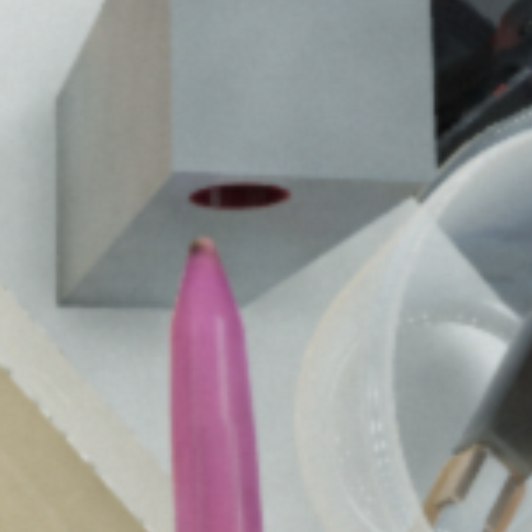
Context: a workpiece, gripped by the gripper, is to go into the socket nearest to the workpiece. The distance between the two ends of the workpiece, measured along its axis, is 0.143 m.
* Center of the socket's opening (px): (239, 196)
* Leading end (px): (201, 239)
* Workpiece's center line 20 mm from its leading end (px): (209, 375)
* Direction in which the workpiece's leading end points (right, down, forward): [-0.01, -0.93, 0.36]
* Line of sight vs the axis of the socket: 74.4 degrees
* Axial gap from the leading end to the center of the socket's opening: 5.7 mm
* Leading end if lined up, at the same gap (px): (240, 237)
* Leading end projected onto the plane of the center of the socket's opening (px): (200, 198)
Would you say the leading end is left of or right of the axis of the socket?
Left
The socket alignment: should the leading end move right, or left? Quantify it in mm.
5.1 mm right
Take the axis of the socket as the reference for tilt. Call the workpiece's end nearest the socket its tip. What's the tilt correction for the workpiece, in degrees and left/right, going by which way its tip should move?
2.2° right
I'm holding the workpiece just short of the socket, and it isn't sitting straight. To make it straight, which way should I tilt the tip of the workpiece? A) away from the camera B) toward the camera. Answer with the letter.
B
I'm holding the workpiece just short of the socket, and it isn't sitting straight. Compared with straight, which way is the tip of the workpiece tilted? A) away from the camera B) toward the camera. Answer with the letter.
A
